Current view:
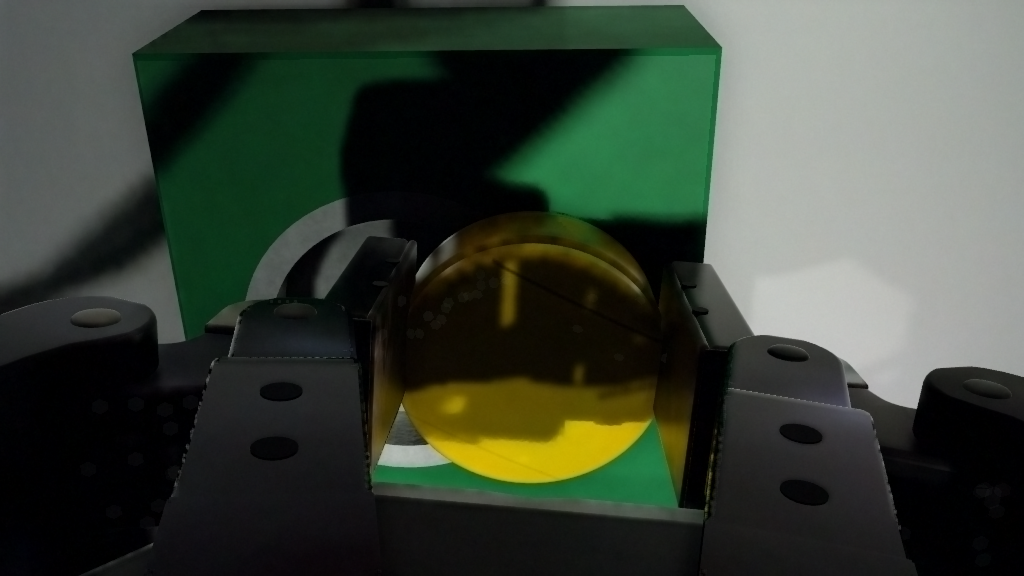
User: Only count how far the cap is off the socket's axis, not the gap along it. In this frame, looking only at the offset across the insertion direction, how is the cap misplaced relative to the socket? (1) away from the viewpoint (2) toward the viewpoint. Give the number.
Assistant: 2

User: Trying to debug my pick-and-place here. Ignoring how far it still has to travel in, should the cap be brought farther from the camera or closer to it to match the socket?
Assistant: Farther

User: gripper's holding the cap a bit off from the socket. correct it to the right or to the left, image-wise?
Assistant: to the left

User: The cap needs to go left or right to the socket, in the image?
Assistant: Left

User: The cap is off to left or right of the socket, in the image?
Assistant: Right
